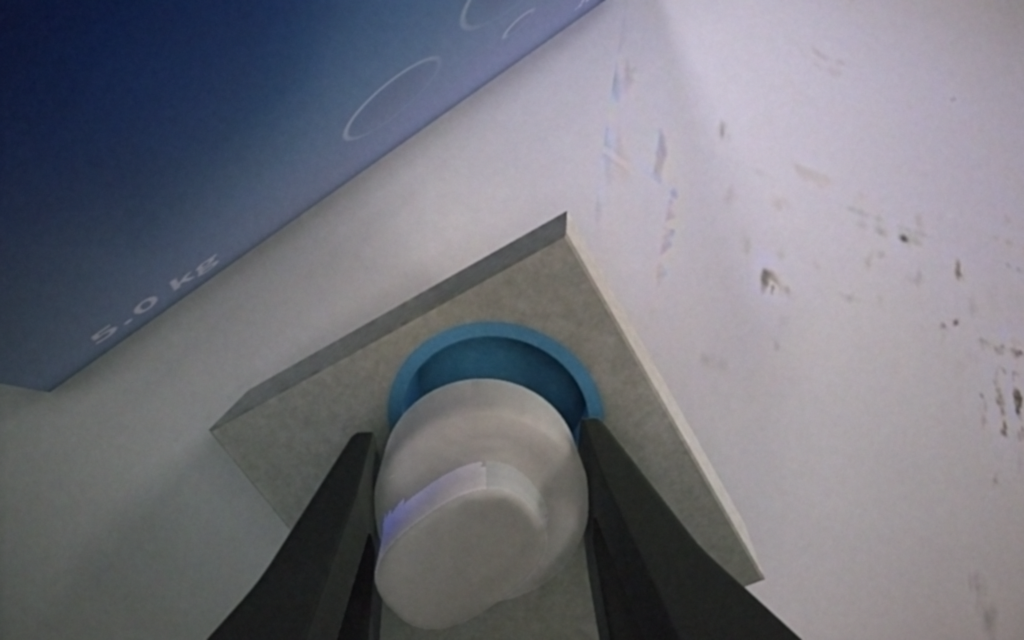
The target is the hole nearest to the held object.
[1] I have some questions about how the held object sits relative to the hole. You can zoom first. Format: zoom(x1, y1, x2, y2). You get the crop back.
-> zoom(310, 240, 680, 610)
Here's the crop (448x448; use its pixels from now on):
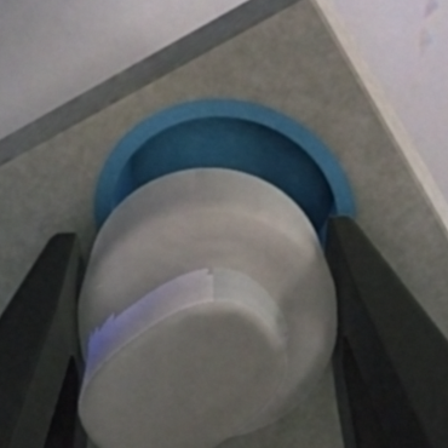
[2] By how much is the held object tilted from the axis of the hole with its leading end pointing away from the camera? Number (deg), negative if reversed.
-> 8.4
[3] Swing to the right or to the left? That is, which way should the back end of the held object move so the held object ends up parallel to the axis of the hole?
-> left
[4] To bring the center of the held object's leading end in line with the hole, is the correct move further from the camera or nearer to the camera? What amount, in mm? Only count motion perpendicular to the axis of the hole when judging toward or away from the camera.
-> nearer, 2.1 mm
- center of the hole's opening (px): (223, 221)
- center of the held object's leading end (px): (207, 278)
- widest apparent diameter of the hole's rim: 228 px
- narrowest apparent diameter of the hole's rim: 198 px
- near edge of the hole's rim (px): (246, 119)
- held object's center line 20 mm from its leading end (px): (210, 355)
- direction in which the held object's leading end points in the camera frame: [-0.06, -0.24, 0.97]
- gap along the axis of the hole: 12.9 mm
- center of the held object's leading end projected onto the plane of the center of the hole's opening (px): (217, 232)
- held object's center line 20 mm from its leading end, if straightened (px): (186, 372)
